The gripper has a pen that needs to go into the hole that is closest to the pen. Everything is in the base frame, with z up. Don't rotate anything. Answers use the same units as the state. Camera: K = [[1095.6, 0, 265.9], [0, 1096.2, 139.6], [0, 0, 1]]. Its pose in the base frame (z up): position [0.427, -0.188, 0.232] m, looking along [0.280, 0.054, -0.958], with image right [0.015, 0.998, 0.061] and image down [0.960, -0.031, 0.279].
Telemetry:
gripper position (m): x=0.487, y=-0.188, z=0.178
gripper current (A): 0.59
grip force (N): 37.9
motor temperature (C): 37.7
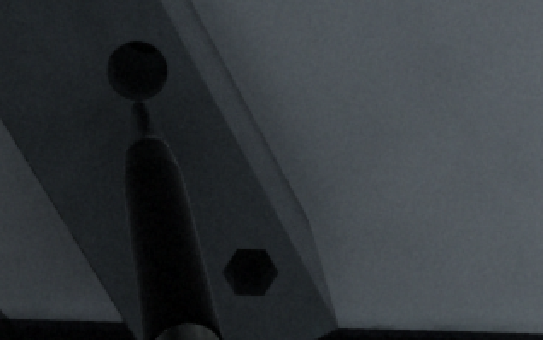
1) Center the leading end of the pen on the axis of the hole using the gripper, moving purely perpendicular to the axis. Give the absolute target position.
x=0.482, y=-0.188, z=0.178
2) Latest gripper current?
0.59 A
